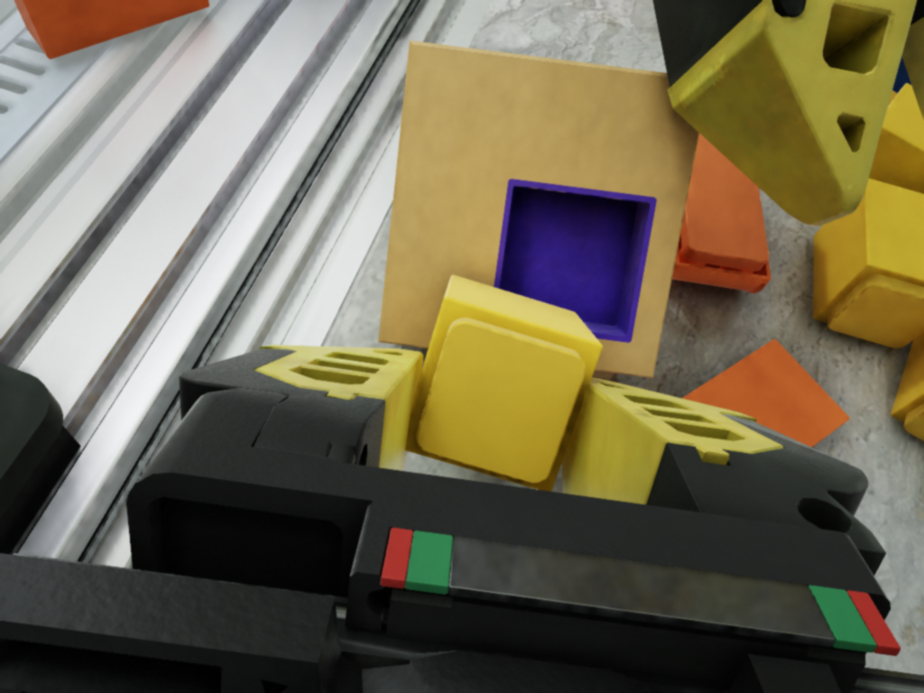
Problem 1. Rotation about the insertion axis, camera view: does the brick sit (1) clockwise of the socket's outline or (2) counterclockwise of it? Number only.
1

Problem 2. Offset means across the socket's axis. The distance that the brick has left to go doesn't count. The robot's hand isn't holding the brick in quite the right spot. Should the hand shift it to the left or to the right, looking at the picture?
It should shift it to the right.

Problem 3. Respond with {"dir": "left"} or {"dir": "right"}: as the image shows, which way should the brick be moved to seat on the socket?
{"dir": "right"}

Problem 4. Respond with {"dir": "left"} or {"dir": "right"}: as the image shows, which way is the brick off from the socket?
{"dir": "left"}

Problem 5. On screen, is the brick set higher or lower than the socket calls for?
lower

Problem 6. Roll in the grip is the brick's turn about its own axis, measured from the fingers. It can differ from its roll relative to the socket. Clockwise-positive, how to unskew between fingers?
-8.7°
